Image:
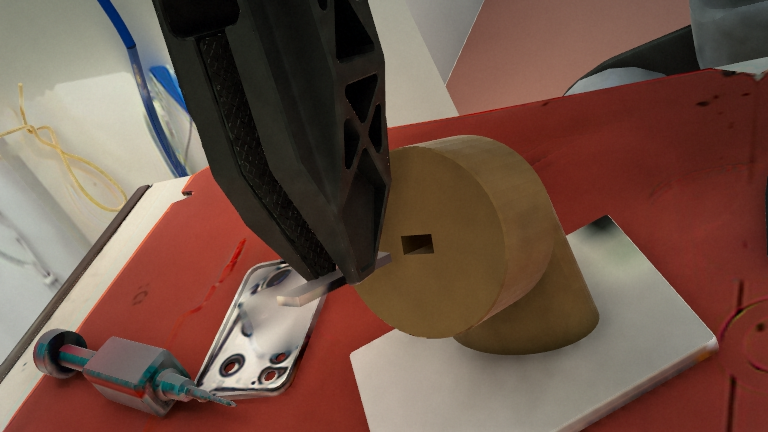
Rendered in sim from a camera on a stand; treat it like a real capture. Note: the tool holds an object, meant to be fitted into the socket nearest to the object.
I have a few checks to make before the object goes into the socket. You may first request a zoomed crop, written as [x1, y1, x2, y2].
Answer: [300, 170, 480, 350]
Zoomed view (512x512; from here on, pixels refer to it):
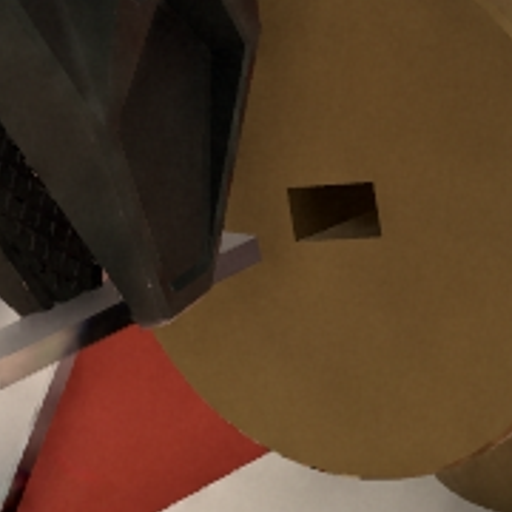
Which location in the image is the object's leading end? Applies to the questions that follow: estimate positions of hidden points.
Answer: [242, 242]
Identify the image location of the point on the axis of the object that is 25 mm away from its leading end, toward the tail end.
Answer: [21, 345]
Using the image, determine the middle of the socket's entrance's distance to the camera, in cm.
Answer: 19.4 cm
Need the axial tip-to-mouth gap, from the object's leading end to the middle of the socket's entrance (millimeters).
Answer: 13.7 mm
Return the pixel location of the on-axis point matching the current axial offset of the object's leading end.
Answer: [240, 249]
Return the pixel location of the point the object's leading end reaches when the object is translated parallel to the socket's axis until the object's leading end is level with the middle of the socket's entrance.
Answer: [335, 205]
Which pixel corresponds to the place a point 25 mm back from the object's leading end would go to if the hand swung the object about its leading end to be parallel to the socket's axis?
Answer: [37, 322]
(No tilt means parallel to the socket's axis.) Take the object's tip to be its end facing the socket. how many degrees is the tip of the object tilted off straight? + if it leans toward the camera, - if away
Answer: +5°
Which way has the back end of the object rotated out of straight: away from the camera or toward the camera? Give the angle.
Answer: Away from the camera, 5°
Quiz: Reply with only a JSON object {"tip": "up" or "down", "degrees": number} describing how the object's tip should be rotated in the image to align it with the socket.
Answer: {"tip": "down", "degrees": 2}
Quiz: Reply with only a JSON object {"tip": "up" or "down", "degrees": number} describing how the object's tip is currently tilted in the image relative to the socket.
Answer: {"tip": "up", "degrees": 2}
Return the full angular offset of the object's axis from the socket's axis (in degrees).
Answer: 5°
